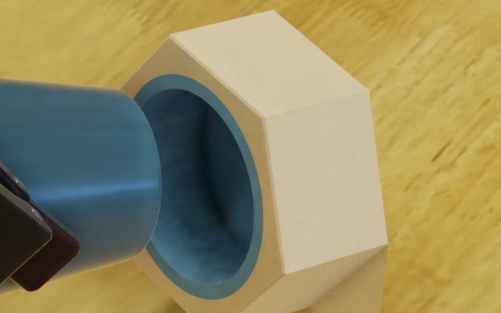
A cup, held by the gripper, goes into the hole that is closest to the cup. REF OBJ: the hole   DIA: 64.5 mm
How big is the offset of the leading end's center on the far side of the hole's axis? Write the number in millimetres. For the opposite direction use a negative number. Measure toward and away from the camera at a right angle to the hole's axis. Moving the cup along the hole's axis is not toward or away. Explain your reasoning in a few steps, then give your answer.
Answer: Leading end at (119, 174), hole at (189, 187)
Gap along the axis ≈ 24.0 mm
Pushed straight in, it lands at (179, 158)
Its miss has a component of 2.4 px farther from the camera
Scale that way ≈ 1.8 px/mm
Offset = 2.4 / 1.8 = 1.3 mm
So: 1.3
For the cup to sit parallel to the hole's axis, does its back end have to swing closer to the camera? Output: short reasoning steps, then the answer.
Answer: Leading end at (119, 174)
30 mm back along its center line: (36, 181)
If it were straight, that would be at (41, 195)
The difference has a component of 3.3 px farther from the camera
At about 1.73 px/mm, that's 3.3 / 1.73 = 1.9 mm
Its back end leans asin(1.9 / 30) = 4° that way, so its leading end points closer to the camera
So: Yes
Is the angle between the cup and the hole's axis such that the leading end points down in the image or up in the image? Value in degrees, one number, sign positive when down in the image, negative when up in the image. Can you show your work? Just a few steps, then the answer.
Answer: Leading end at (119, 174)
30 mm back along its center line: (36, 181)
If it were straight, that would be at (41, 195)
The difference has a component of 14.2 px up in the image
At about 3.22 px/mm, that's 14.2 / 3.22 = 4.4 mm
Its back end leans asin(4.4 / 30) = 8° that way, so its leading end points down in the image
So: 8
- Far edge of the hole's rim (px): (135, 201)
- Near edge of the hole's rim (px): (247, 172)
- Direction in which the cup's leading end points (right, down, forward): [0.86, -0.08, 0.50]
